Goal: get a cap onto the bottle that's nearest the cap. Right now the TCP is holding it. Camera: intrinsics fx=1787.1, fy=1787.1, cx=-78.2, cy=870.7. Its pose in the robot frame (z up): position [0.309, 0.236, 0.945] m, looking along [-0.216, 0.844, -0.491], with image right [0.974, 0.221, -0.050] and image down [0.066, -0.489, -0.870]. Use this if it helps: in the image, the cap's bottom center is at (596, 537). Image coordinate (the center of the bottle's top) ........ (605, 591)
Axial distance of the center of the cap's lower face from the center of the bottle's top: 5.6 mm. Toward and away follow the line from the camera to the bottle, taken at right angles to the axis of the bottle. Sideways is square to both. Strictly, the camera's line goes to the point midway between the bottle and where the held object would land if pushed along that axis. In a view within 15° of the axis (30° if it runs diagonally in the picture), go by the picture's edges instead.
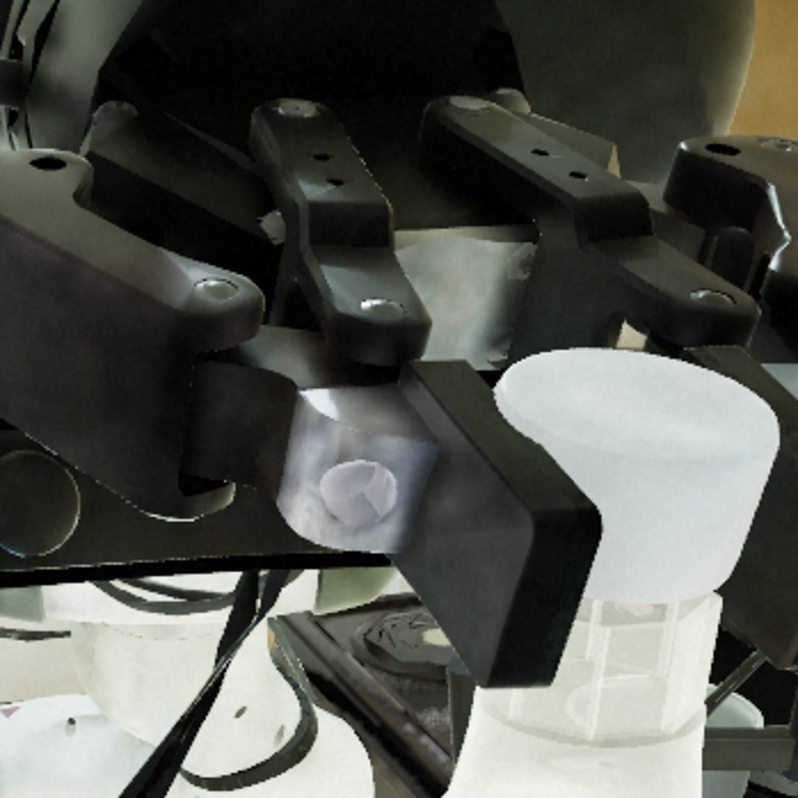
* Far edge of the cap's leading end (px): (607, 482)
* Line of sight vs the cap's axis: 64°
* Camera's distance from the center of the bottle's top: 22.3 cm
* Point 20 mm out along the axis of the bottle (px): (630, 419)
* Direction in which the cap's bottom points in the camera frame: [-0.03, 0.78, 0.63]
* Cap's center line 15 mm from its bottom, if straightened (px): (614, 407)
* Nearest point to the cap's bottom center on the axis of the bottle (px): (612, 544)
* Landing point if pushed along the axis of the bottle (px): (590, 583)

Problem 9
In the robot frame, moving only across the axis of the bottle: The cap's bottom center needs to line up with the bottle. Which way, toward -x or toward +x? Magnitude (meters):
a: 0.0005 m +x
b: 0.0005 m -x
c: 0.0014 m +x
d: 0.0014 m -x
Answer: c

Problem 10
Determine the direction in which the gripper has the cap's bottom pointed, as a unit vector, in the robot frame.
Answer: [-0.12, 0.14, -0.98]

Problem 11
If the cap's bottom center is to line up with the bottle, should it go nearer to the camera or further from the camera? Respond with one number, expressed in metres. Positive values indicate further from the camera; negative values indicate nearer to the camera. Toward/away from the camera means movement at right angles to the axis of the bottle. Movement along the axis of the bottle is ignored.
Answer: -0.0022

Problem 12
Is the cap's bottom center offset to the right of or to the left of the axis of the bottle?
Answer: Left

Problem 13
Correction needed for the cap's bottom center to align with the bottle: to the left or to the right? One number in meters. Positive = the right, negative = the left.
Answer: +0.0018

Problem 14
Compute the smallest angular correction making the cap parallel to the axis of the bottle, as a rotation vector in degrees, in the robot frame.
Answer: [-8, -7, 0]

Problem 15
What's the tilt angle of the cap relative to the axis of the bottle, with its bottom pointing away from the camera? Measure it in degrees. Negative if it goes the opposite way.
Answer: +7

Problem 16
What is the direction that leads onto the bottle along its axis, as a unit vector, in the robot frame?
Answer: [0.00, 0.00, -1.00]
